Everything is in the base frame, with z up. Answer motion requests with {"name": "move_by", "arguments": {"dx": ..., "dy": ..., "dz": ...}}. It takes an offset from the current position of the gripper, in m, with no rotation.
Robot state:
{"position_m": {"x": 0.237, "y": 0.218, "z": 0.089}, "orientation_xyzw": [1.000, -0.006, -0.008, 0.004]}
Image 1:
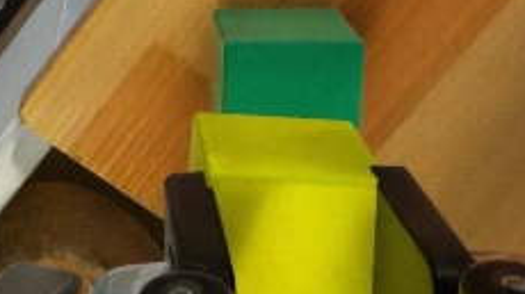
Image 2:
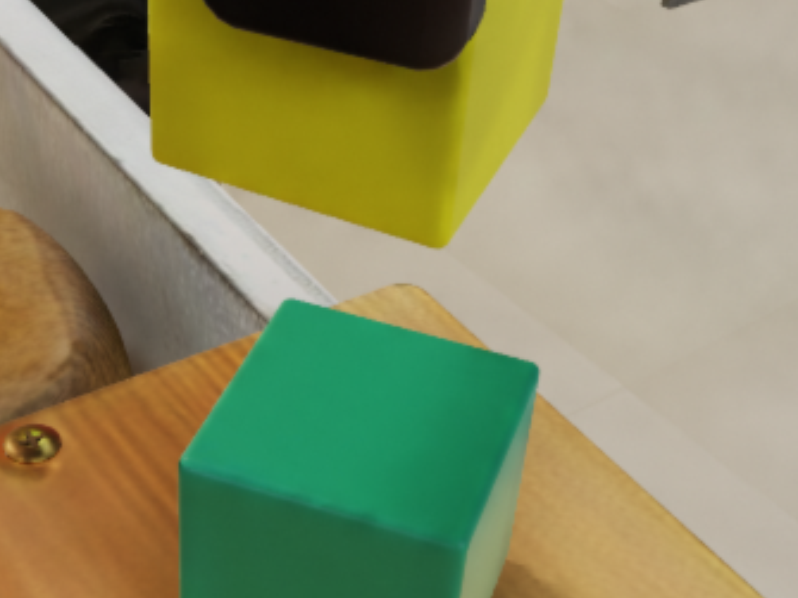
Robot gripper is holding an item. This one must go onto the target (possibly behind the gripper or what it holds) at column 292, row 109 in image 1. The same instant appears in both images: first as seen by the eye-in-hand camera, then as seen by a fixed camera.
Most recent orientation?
[1.000, -0.006, -0.008, 0.004]
